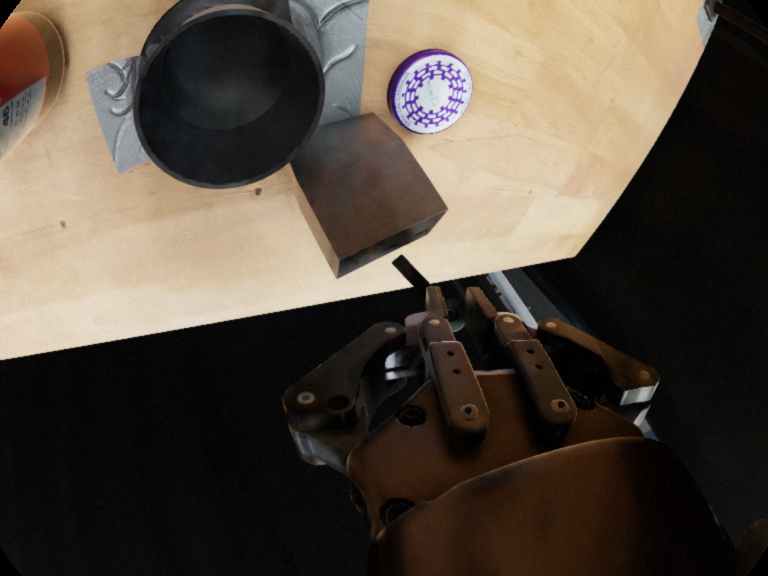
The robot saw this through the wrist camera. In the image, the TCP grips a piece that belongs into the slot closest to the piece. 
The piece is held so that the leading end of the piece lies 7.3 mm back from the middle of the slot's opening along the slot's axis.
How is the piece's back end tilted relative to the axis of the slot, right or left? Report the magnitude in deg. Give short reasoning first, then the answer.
Leading end at (396, 258)
50 mm back along its center line: (457, 322)
If it were straight, that would be at (439, 335)
The difference has a component of 21.7 px right
At about 1.79 px/mm, that's 21.7 / 1.79 = 12.1 mm
Its back end leans asin(12.1 / 50) = 14° that way, so its leading end points left
Answer: right, 14 degrees
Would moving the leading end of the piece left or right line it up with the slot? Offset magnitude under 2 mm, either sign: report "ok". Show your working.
Leading end at (396, 258), slot at (389, 247)
Gap along the axis ≈ 7.3 mm
Pushed straight in, it lands at (389, 247)
Its miss has a component of 0.7 px right
Scale that way ≈ 1.75 px/mm
Offset = 0.7 / 1.75 = 0.4 mm
Answer: ok
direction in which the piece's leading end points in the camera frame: [-0.68, -0.72, 0.11]
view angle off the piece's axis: 81 degrees
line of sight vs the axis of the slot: 78 degrees
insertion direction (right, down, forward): [-0.49, -0.87, 0.10]
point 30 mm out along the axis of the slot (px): (415, 293)
